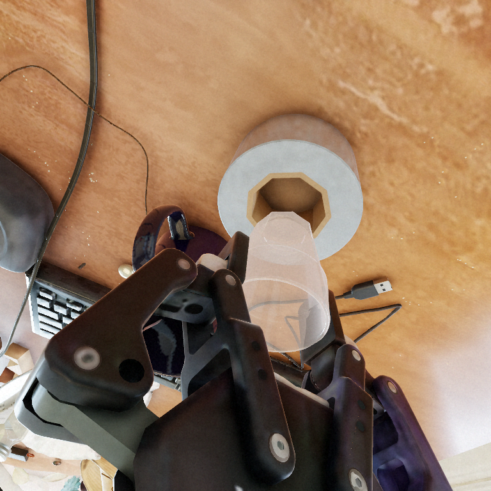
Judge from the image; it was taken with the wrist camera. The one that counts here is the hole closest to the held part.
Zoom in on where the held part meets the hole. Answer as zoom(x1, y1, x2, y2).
zoom(140, 100, 390, 350)
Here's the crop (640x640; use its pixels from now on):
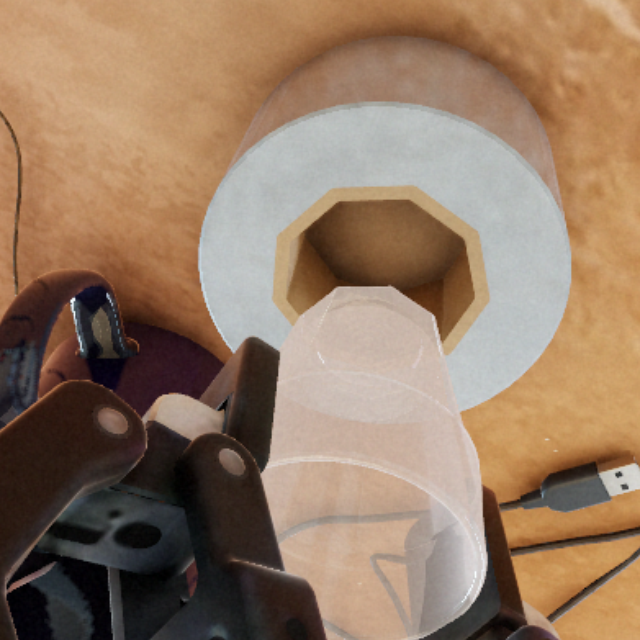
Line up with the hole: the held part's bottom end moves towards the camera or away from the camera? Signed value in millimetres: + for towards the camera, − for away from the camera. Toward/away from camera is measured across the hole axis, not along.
1.9
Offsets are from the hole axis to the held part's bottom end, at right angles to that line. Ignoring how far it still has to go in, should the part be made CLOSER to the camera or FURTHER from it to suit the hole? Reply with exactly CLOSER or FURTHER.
CLOSER
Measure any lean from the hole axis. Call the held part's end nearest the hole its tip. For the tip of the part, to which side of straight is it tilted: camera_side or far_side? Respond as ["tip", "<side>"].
["tip", "camera_side"]
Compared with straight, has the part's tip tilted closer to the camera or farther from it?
Closer to the camera.
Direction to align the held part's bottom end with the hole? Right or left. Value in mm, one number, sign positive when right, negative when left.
0.0
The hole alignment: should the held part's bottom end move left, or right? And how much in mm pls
0.0 mm
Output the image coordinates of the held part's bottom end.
[368, 343]
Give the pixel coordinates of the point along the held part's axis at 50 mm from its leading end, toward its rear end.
[345, 503]
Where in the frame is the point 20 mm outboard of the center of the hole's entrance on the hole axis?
[370, 328]
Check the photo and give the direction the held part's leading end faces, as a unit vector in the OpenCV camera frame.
[0.17, -0.62, 0.77]
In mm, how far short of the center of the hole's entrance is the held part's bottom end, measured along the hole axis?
23.3 mm
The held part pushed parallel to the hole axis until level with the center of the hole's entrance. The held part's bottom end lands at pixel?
[376, 290]
